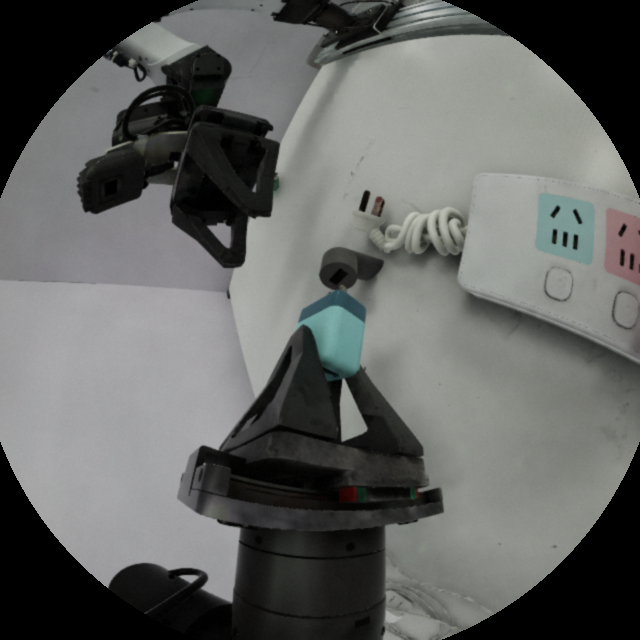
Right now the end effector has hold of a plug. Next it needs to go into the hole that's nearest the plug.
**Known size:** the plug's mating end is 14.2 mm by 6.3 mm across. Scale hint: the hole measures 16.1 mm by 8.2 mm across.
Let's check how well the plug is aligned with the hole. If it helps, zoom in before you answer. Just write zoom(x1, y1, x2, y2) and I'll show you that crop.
zoom(240, 210, 410, 380)
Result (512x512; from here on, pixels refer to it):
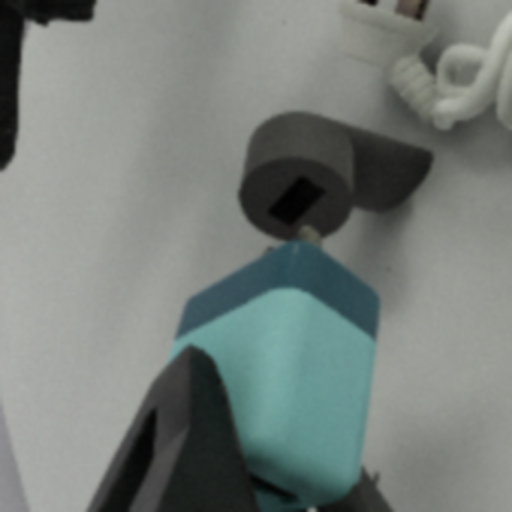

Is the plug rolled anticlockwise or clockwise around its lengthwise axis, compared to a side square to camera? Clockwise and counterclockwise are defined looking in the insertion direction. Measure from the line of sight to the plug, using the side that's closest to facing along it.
clockwise

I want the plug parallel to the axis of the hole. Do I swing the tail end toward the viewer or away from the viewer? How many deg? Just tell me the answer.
toward, 6 degrees

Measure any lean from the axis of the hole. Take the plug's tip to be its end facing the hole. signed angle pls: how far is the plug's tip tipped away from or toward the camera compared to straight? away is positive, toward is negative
-6°

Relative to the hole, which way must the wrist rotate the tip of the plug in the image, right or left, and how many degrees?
Left, 5 degrees

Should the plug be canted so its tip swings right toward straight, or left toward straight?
Left

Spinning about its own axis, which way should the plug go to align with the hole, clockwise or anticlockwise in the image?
It should go anticlockwise.

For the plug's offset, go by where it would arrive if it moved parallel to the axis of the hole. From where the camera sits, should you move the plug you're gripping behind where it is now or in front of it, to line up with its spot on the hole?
Behind

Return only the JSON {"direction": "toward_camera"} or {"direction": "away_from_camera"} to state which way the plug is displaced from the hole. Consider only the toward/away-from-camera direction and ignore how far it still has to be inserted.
{"direction": "toward_camera"}

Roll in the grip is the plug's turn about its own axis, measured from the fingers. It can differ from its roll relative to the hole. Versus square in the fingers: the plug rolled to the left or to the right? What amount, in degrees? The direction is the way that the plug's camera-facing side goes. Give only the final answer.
right, 6 degrees

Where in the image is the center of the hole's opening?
[295, 202]

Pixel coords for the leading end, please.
[292, 241]

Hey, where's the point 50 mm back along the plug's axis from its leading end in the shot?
[249, 440]

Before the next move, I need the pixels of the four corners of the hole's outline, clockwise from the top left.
[300, 175], [326, 191], [291, 226], [265, 212]

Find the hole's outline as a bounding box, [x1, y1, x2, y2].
[265, 175, 326, 226]

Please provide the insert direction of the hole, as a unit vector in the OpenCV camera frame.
[0.12, -0.78, 0.62]

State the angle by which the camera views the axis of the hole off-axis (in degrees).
41 degrees

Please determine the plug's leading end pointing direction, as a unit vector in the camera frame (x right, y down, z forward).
[0.20, -0.83, 0.52]

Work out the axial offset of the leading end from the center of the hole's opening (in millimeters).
25.0 mm

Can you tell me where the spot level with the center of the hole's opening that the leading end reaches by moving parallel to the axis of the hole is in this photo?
[299, 173]

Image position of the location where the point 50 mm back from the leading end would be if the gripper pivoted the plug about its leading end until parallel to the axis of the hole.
[272, 430]
